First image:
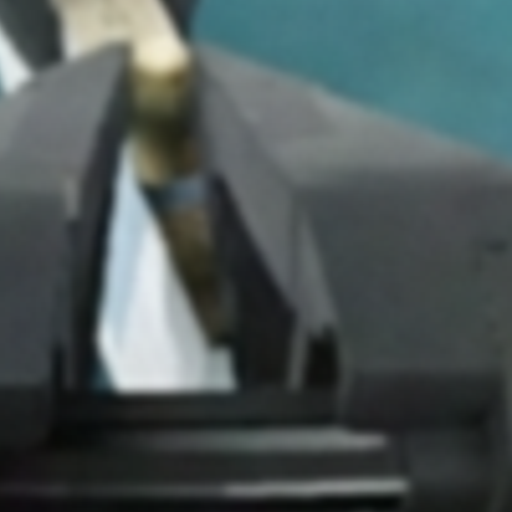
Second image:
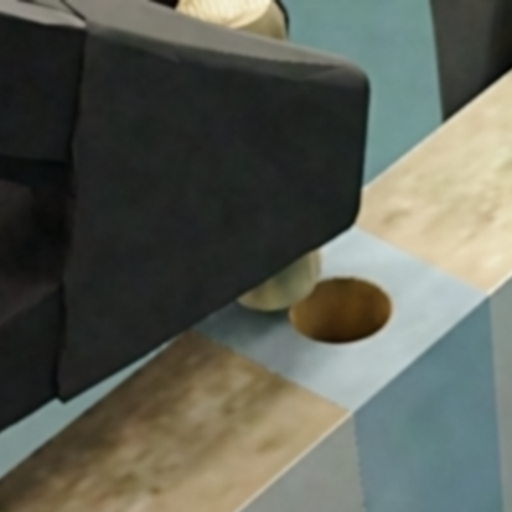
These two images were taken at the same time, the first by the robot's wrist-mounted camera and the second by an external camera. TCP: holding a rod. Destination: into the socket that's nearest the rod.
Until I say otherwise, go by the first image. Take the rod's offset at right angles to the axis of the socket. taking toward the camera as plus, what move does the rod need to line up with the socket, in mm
-4.1 mm
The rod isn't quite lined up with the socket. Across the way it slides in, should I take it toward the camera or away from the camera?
away
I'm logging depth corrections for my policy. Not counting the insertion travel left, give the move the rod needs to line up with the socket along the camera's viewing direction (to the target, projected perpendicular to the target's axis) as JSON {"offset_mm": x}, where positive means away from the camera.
{"offset_mm": 4.1}
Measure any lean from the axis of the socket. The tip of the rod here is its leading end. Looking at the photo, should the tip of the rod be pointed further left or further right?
It should be pointed further left.
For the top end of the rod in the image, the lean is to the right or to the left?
left
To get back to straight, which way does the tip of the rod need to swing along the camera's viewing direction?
Toward the camera
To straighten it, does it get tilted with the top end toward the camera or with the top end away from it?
Top away
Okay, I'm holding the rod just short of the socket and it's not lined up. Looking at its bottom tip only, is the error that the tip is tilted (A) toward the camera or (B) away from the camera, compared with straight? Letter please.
B
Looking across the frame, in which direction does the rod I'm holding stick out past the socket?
To the left.
